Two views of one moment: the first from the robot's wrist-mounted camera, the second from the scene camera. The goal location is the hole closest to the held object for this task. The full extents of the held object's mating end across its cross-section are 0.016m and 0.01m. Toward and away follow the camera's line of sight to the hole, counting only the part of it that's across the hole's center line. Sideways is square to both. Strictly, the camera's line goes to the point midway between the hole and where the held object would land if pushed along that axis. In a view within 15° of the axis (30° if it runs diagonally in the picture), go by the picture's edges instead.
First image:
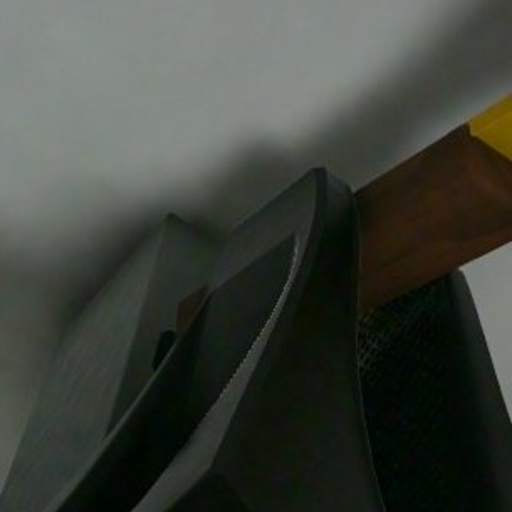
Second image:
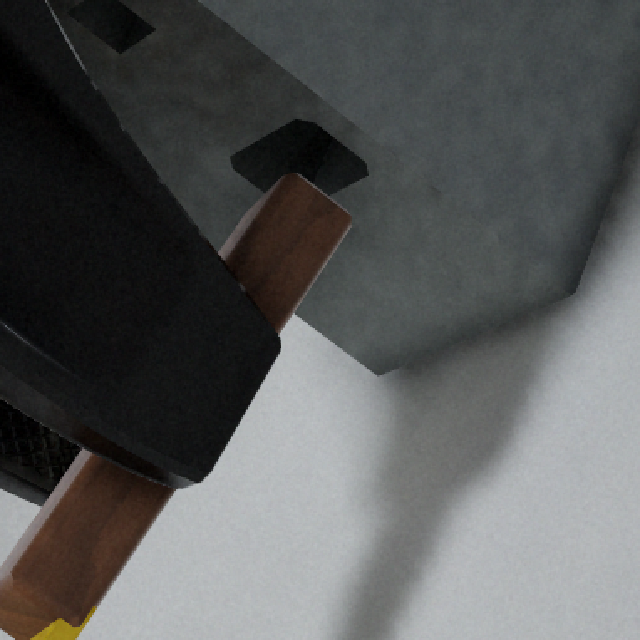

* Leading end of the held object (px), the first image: (208, 339)
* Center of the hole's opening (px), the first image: (197, 372)
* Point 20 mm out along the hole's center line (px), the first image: (263, 315)
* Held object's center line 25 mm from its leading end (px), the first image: (307, 284)
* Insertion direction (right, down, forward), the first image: [-0.53, 0.52, 0.67]
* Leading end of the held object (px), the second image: (303, 211)
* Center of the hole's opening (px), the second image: (298, 165)
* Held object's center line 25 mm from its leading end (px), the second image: (196, 368)
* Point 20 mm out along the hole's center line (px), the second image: (240, 295)
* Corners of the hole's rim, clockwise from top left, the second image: (222, 161), (303, 114), (376, 171), (292, 214)
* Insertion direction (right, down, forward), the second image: [0.34, -0.80, 0.49]
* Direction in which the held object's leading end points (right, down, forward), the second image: [0.50, -0.75, 0.43]
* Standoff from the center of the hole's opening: 6.7 mm
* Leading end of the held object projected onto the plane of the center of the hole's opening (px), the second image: (322, 168)
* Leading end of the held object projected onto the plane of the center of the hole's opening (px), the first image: (187, 357)

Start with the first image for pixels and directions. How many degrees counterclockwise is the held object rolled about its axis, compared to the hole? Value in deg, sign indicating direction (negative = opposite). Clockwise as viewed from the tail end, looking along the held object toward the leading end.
12

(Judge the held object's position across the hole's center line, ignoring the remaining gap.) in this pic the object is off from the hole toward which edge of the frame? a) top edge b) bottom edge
a

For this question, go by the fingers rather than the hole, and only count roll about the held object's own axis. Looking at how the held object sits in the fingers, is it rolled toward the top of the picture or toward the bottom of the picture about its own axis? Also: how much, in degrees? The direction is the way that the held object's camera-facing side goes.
Down, 10°

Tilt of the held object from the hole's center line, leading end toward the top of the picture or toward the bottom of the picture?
Up

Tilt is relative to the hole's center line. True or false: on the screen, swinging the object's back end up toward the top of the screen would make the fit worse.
False
